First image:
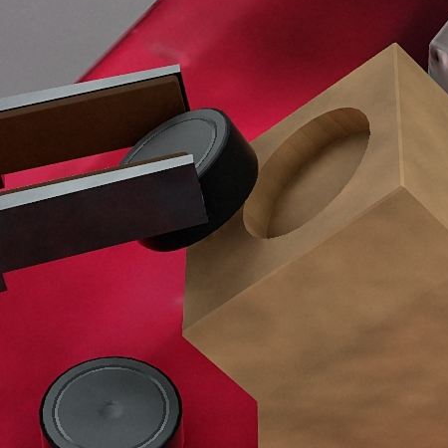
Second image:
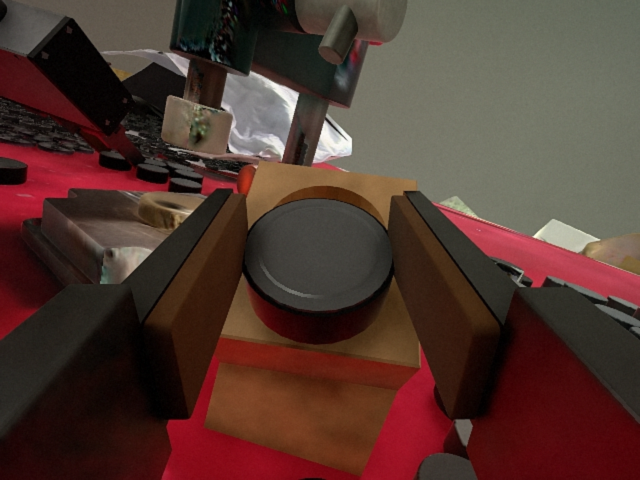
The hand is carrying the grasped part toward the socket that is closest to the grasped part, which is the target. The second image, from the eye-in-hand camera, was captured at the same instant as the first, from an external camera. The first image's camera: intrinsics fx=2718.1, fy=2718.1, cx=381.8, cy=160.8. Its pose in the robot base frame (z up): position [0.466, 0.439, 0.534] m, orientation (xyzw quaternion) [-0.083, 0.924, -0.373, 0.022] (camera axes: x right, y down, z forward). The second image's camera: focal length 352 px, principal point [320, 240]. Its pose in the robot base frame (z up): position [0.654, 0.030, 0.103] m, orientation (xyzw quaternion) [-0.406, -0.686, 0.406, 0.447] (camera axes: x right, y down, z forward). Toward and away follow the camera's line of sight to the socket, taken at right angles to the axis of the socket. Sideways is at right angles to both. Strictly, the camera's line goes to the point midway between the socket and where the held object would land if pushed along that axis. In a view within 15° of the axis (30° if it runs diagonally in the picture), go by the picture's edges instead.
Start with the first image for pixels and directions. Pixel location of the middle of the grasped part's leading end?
[199, 200]
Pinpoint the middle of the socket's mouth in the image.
[305, 172]
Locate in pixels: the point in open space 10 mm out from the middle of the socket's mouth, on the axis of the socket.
[277, 145]
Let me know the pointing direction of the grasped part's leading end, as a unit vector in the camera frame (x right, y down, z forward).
[0.52, 0.70, 0.49]
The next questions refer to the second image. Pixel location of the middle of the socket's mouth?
[325, 230]
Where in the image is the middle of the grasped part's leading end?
[317, 283]
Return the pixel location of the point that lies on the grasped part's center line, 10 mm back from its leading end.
[318, 258]
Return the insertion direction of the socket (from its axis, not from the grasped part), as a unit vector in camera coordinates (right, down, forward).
[-0.04, 0.56, 0.82]
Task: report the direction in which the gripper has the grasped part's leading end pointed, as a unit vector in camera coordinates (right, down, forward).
[-0.02, 0.68, 0.74]
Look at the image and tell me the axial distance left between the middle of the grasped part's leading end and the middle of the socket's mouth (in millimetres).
10.1 mm
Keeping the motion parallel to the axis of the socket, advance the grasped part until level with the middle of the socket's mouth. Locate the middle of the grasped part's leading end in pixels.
[316, 300]
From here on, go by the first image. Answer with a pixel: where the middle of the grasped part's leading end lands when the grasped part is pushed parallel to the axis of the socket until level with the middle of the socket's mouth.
[228, 226]
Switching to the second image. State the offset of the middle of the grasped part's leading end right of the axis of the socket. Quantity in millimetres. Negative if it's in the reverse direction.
-1.1
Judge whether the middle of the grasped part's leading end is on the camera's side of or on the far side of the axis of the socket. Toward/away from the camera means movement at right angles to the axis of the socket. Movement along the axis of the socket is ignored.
Camera's side
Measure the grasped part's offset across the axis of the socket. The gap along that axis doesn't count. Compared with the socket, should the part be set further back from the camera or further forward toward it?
Further back
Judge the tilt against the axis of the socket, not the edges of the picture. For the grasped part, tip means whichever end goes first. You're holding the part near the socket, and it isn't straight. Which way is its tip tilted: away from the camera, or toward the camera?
toward
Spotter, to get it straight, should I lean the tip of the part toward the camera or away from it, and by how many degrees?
Away from the camera, 8°
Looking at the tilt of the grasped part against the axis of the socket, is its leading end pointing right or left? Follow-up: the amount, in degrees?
Right, 1 degree
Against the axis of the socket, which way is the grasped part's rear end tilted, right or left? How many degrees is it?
Left, 1 degree
